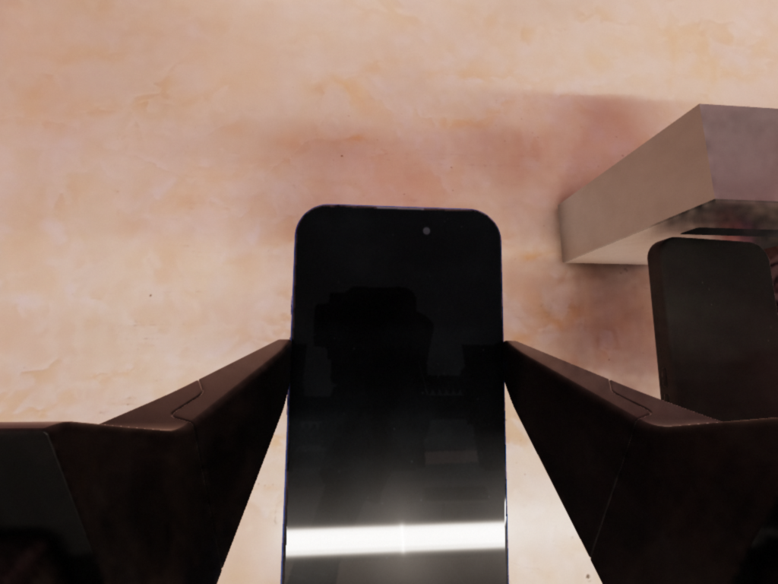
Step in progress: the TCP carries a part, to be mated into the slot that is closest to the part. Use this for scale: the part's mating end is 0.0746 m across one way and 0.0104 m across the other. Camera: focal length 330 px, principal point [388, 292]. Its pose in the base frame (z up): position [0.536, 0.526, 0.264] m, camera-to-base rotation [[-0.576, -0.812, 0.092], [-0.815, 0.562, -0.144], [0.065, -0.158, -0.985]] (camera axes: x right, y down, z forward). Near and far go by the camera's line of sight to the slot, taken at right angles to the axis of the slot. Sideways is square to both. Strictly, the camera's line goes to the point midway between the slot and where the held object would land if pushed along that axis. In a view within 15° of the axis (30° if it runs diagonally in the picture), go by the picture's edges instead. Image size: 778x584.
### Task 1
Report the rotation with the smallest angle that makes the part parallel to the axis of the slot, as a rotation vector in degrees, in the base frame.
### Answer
[0, 0, 1]
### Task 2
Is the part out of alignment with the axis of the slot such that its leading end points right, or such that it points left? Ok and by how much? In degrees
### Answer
1.2° right
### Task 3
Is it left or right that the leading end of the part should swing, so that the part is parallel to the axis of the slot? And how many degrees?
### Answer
1.2° left
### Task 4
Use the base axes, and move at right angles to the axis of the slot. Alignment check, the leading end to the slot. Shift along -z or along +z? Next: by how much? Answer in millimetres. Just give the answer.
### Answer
3 mm +z
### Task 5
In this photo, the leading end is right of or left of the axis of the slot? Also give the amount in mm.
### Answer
17 mm left
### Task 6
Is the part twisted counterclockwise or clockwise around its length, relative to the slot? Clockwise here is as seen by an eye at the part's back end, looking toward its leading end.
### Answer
Clockwise
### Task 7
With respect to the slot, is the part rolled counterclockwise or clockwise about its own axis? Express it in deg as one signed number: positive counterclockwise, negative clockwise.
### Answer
-1.7
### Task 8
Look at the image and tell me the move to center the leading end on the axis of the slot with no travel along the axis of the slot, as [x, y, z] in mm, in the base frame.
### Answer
[-13.5, -18.9, 3.3]
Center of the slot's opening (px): [745, 232]
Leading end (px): [705, 241]
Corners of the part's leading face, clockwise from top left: [654, 240], [669, 235], [758, 241], [739, 246]
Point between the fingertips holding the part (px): [697, 443]
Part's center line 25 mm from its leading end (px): [710, 280]
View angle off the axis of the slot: 76.8°
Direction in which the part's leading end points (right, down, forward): [0.03, -0.99, 0.15]
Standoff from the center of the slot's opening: 5 mm
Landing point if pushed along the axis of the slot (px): [704, 233]
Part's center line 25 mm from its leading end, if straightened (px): [712, 280]
